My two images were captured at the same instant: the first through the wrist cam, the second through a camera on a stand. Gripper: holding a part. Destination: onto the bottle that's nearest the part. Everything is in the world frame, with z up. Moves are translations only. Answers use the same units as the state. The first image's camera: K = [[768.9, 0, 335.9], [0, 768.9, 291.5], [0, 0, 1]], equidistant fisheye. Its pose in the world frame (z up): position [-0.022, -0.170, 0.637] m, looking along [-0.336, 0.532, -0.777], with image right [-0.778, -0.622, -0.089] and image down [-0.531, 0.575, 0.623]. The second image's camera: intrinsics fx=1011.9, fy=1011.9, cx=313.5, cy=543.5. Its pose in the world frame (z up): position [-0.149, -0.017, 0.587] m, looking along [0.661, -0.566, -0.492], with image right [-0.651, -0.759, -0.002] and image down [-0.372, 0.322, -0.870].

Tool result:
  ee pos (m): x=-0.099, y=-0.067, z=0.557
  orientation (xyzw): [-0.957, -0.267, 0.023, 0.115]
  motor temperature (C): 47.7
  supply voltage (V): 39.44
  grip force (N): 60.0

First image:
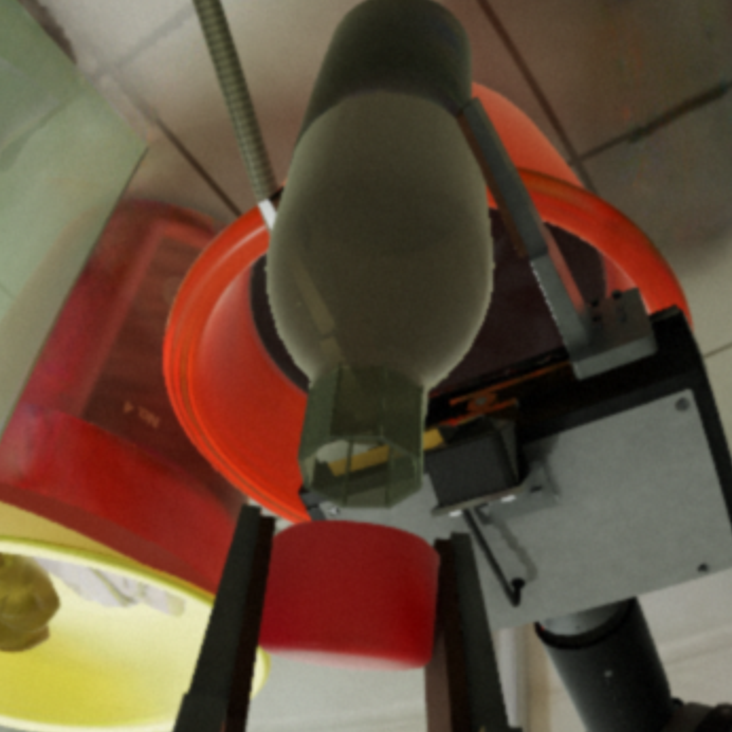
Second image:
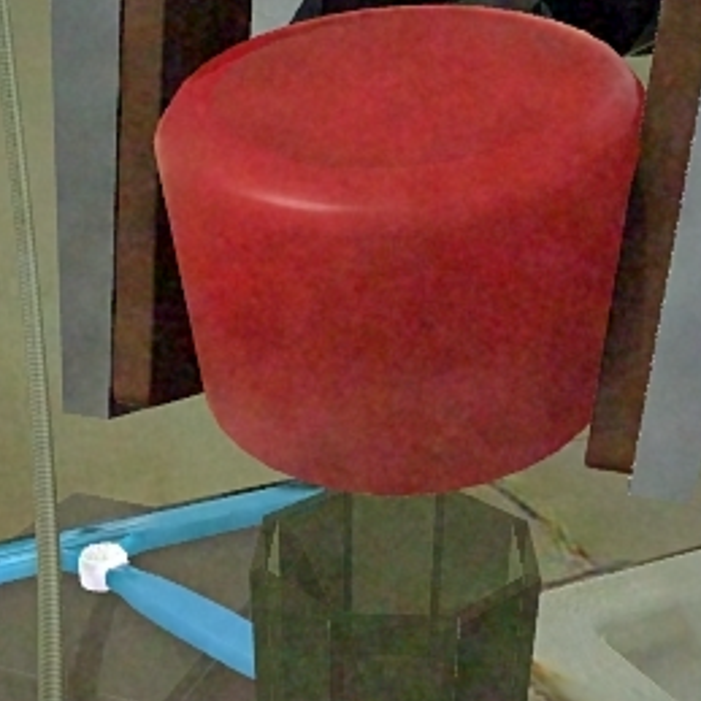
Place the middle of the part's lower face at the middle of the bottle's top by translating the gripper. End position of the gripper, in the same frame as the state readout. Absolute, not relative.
x=-0.098, y=-0.067, z=0.541
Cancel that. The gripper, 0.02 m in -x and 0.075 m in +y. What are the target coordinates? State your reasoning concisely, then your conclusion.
Now at x=-0.099, y=-0.067, z=0.557
Move by x=-0.020, y=0.075, z=0.000
x: -0.099 - 0.020 = -0.119
y: -0.067 + 0.075 = 0.008
z: 0.557 + 0.000 = 0.557
Final answer: x=-0.119, y=0.008, z=0.557
